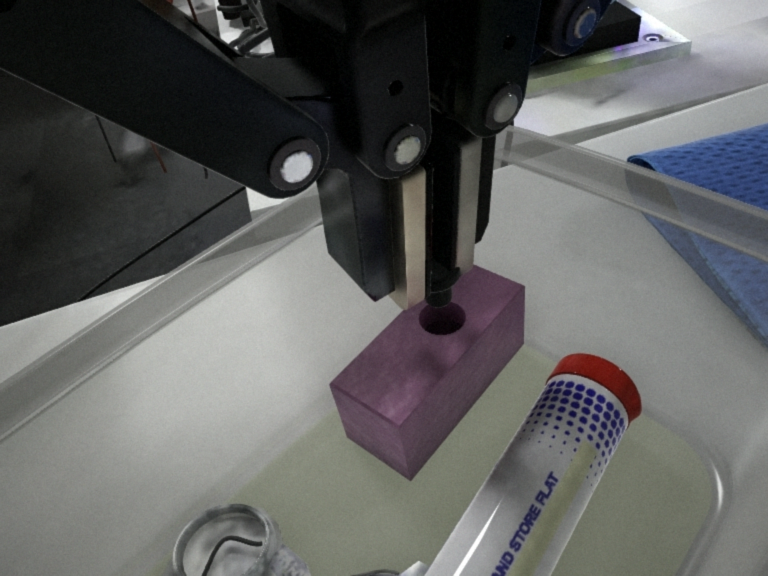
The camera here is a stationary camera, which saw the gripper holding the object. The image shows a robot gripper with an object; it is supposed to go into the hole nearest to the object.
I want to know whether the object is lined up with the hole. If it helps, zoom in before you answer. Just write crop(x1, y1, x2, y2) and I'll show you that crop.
crop(370, 230, 540, 400)
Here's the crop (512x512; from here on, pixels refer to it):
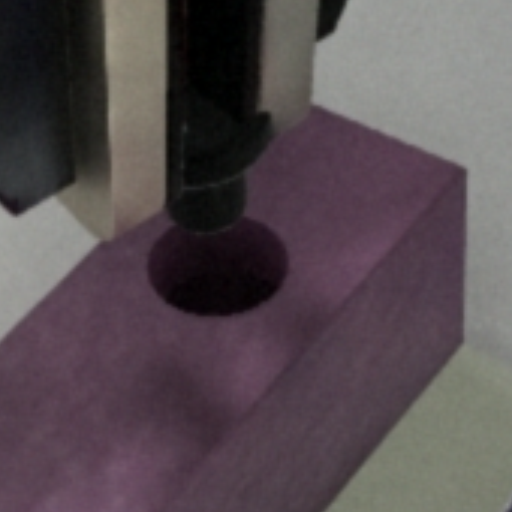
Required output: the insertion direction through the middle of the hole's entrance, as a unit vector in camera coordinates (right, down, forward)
[0.14, 0.71, 0.69]
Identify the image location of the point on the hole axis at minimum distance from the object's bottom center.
(207,173)
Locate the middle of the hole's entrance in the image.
(217,263)
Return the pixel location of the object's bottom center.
(207,208)
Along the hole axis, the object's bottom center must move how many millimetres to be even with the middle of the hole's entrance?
9.8 mm
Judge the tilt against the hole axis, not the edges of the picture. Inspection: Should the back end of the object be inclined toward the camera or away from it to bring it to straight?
The back end should be inclined 3° away from the camera.
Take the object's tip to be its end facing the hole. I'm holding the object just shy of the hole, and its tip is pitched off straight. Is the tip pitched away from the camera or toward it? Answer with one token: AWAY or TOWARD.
AWAY
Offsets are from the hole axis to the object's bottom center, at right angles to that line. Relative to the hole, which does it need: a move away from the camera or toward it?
away
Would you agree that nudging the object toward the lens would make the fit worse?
Yes
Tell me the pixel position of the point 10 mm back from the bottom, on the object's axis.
(194,113)
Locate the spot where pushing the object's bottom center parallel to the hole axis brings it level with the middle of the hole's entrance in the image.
(217,297)
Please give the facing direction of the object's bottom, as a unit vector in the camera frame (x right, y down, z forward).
[0.16, 0.67, 0.73]
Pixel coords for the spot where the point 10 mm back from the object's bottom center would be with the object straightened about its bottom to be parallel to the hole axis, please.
(195,107)
